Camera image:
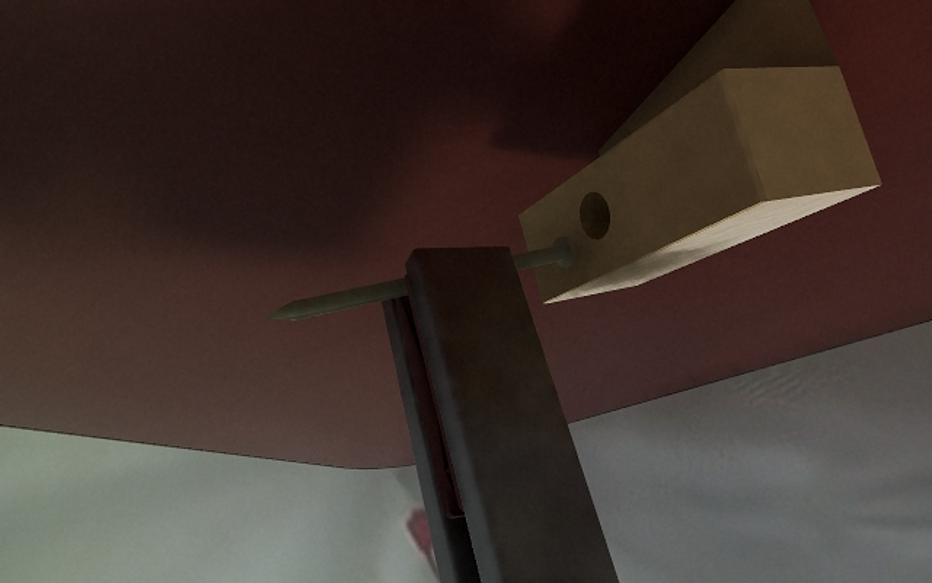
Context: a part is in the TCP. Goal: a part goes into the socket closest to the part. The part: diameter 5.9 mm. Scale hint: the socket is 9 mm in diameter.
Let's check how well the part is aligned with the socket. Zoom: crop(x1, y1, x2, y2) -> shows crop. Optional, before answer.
crop(490, 190, 650, 350)
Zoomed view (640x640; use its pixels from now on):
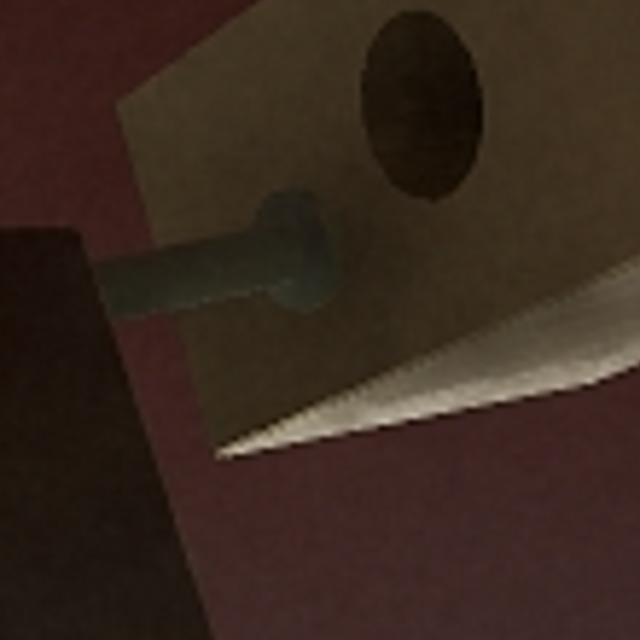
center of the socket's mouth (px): [420, 105]
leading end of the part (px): [304, 248]
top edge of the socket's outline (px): [406, 8]
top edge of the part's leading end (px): [294, 187]
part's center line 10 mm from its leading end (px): [141, 283]
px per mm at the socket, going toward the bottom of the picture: 21.2
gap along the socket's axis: 4 mm
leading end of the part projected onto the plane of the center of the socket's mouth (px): [365, 238]
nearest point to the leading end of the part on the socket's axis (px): [357, 114]
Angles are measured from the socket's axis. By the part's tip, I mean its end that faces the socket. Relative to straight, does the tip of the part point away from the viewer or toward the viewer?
away
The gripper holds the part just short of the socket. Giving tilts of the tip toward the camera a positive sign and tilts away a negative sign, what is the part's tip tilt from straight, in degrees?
-4°
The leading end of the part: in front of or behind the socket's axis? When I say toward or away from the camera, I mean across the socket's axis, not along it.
behind
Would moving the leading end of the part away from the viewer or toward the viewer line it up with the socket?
toward
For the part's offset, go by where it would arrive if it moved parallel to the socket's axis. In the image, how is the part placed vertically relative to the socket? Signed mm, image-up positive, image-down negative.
-6 mm
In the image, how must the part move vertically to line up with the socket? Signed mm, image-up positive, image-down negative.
+6 mm
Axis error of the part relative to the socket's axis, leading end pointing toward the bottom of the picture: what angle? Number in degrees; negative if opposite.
-2
